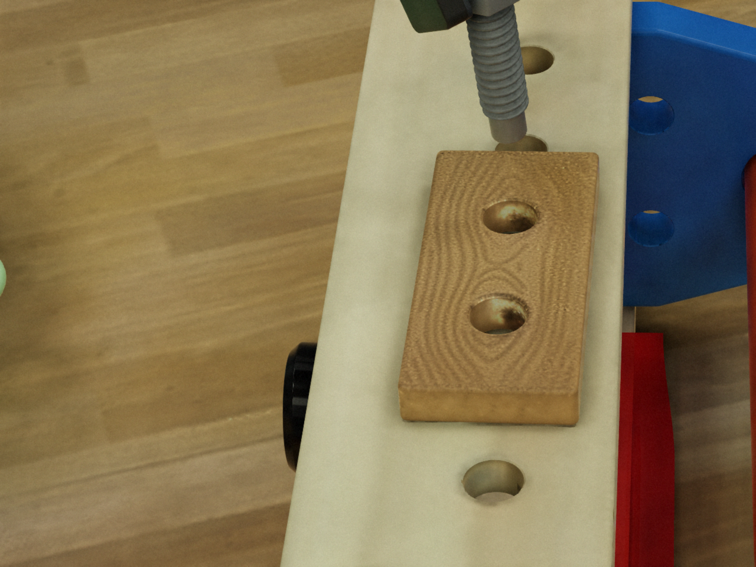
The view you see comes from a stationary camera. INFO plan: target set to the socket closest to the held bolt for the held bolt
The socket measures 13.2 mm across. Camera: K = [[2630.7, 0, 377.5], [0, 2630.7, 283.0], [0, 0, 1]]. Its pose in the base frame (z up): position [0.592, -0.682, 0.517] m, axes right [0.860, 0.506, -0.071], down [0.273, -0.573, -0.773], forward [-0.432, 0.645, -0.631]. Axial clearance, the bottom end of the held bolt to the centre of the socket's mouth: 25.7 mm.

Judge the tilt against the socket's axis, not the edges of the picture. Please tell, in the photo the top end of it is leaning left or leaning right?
left
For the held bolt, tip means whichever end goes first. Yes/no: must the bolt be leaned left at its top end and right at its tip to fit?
no
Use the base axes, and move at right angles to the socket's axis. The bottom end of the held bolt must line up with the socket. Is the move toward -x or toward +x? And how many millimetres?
-x, 1.6 mm
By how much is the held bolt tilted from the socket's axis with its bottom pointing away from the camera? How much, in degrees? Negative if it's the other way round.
5
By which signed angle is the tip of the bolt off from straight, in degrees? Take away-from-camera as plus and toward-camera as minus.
+5°
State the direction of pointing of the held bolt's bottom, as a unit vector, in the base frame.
[0.03, 0.12, -0.99]
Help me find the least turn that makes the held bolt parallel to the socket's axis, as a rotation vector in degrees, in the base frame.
[-7, 2, 0]
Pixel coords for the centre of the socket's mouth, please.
[510, 215]
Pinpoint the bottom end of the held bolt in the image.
[509, 133]
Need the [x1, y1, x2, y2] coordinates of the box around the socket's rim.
[482, 198, 537, 232]
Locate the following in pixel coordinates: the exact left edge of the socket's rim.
[482, 217]
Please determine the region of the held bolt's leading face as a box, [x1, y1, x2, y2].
[491, 121, 527, 145]
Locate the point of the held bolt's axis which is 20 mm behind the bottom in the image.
[498, 67]
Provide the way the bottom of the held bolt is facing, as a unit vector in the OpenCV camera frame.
[0.16, 0.71, 0.69]
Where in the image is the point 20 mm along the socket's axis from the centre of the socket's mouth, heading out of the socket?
[506, 148]
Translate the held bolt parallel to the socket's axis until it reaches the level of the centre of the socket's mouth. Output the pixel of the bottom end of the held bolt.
[513, 220]
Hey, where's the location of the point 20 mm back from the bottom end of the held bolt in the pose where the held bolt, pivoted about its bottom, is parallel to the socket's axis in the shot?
[505, 62]
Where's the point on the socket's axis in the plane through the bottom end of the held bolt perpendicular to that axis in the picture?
[505, 128]
